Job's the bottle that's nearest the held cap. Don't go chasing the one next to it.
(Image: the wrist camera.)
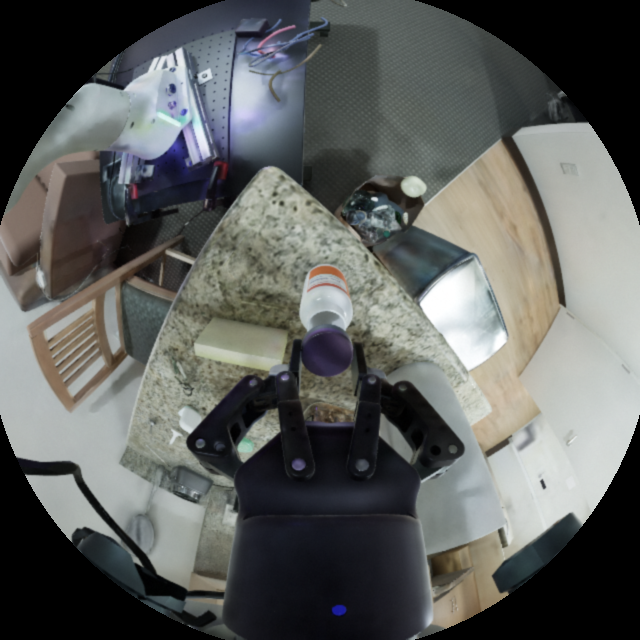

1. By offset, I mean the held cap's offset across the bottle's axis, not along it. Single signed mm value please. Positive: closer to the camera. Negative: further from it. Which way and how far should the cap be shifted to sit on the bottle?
4.4
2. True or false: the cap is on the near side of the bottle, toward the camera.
False
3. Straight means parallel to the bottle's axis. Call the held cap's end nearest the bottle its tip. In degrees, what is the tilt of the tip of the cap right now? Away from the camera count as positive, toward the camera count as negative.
+9°
